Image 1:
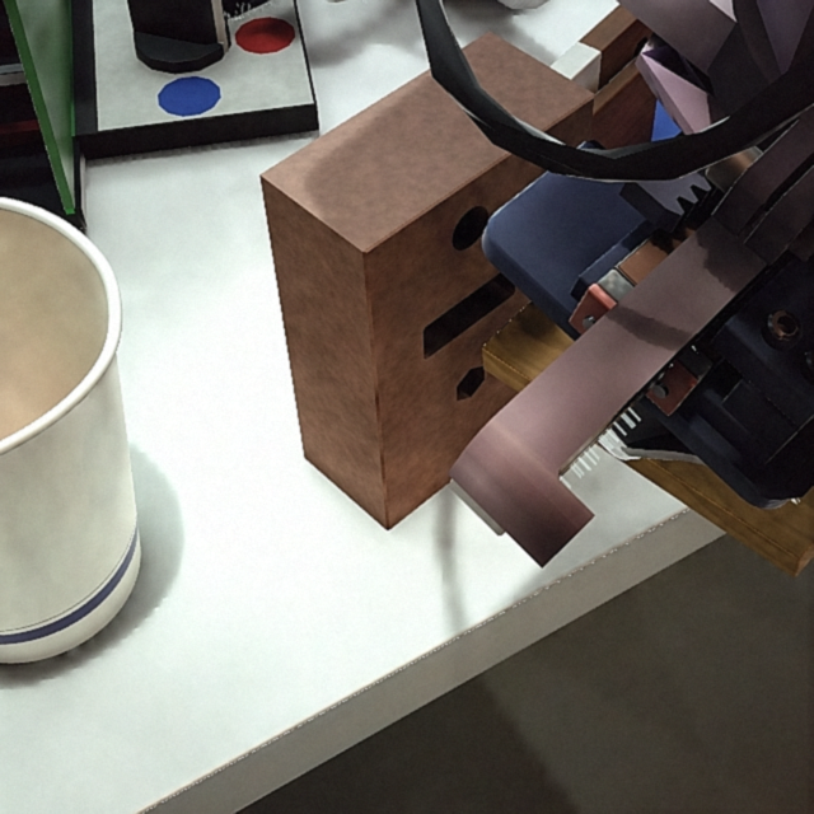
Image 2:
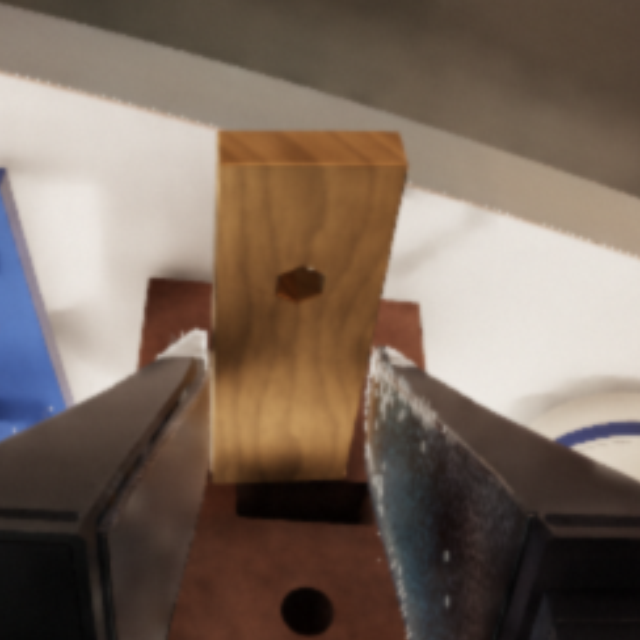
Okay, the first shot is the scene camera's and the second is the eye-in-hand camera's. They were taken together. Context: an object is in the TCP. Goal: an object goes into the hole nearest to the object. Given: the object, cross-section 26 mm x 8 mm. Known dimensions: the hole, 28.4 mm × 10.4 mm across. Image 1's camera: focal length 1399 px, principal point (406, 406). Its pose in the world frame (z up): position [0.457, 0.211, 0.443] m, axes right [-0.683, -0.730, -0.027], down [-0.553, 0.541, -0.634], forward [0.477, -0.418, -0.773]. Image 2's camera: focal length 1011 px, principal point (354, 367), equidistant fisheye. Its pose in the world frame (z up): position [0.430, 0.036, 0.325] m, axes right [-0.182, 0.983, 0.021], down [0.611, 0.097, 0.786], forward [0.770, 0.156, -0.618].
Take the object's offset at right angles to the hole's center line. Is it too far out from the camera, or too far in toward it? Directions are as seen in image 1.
Too far out from the camera, 5.8 mm.
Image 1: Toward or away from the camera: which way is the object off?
Away from the camera
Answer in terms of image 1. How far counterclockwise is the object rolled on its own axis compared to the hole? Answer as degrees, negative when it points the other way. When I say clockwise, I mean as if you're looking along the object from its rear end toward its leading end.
5
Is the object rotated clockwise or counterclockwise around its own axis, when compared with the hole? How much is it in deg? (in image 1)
5° counterclockwise
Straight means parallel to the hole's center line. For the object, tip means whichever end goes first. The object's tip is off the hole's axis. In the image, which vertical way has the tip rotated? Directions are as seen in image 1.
Down
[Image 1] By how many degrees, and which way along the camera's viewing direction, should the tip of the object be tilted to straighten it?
2° away from the camera
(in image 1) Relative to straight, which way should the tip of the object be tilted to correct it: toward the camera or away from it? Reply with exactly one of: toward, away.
away
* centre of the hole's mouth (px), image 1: (470, 310)
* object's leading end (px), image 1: (519, 321)
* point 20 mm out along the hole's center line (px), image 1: (537, 359)
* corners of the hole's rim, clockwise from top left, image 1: (422, 329), (516, 261), (515, 293), (424, 360)
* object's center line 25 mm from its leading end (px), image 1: (610, 379)
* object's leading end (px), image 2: (277, 465)
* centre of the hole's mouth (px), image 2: (306, 499)
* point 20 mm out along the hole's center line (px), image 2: (321, 445)
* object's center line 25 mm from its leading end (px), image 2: (285, 389)
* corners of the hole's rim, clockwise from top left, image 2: (237, 473), (373, 482), (375, 526), (235, 517)
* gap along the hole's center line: 0.0083 m
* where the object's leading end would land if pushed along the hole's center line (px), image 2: (272, 487)
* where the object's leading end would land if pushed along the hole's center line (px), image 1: (492, 301)
